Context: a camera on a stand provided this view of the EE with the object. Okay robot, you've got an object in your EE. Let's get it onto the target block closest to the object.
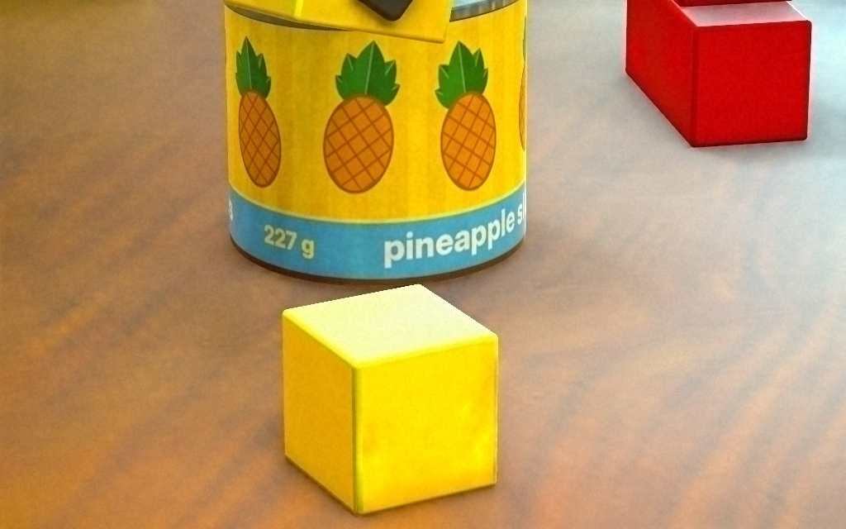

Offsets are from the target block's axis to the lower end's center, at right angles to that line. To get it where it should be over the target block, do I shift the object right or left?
right
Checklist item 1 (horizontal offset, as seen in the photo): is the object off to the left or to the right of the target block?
Left
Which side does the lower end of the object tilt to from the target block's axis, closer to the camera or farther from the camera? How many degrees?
14° closer
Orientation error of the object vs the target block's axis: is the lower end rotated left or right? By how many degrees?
10° left
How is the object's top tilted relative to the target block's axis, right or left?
Right
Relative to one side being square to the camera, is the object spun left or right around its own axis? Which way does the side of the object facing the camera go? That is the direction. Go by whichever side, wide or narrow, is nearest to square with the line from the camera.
Right
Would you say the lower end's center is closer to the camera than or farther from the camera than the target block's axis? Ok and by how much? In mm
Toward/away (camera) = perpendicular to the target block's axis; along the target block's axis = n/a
5.2 mm farther
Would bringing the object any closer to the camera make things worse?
No
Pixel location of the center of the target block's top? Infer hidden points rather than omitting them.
(388, 321)
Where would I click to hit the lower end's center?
(332, 23)
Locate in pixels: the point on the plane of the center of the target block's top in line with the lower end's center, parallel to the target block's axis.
(335, 311)
